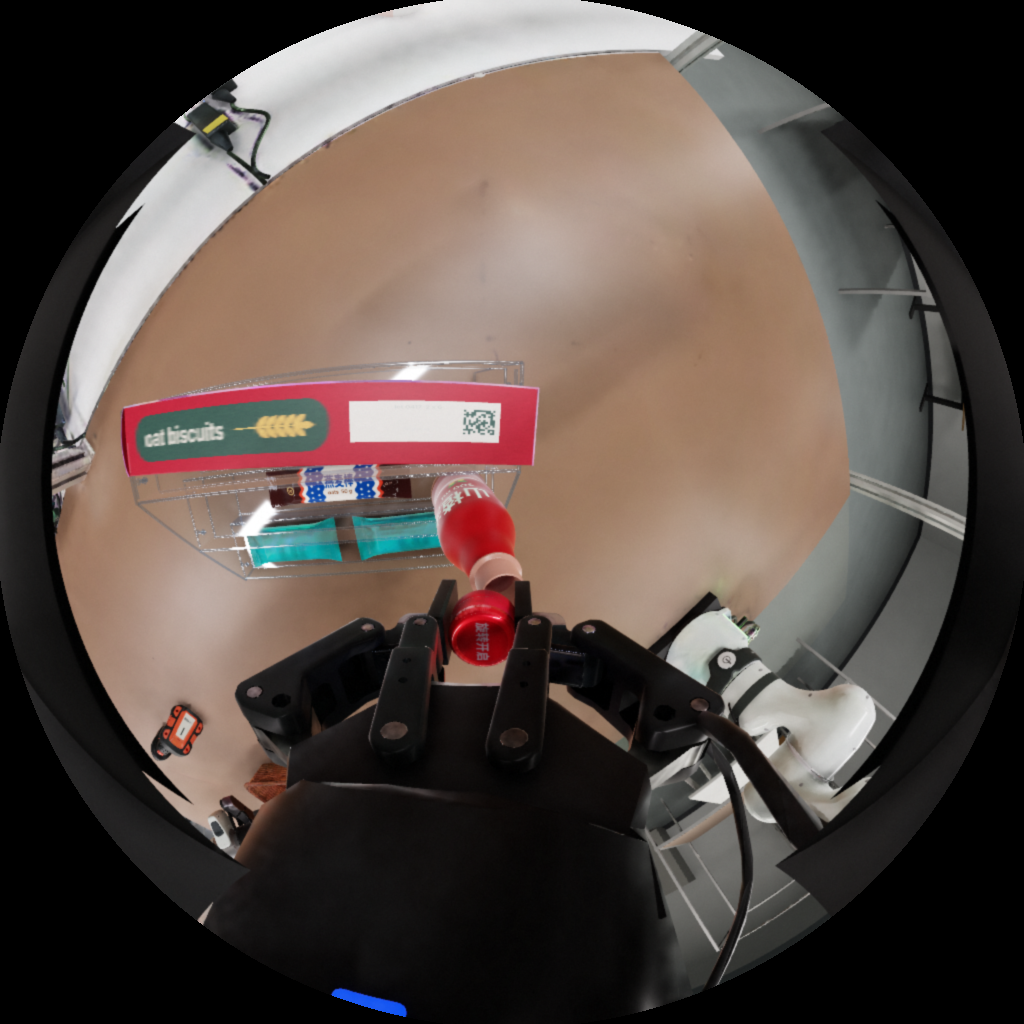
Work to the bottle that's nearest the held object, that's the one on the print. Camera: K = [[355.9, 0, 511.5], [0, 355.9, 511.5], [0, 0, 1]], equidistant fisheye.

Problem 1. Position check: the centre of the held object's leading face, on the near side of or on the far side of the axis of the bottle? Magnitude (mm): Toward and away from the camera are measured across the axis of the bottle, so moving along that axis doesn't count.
6 mm to the near side
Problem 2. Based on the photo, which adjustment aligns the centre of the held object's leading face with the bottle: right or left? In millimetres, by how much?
12 mm right
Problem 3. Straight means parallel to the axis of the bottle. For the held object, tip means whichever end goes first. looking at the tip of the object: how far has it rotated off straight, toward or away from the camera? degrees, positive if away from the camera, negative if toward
+11°
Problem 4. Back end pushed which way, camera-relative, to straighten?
Away from the camera.
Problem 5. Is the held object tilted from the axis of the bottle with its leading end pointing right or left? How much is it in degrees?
11° right
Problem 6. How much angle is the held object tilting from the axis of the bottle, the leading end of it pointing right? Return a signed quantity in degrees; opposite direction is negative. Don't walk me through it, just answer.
11
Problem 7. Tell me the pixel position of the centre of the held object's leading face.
(484, 617)
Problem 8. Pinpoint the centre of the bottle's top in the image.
(504, 594)
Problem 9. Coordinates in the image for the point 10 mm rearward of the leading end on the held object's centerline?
(483, 629)
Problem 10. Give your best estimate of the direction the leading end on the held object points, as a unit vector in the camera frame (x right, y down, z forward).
[-0.02, -0.23, 0.97]
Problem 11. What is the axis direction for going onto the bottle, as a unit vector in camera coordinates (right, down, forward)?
[-0.26, -0.34, 0.91]
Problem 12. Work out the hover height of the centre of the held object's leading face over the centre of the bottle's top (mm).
19
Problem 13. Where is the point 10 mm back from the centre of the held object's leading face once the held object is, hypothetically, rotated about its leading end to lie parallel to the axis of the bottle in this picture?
(489, 631)
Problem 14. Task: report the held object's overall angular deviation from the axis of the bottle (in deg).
15
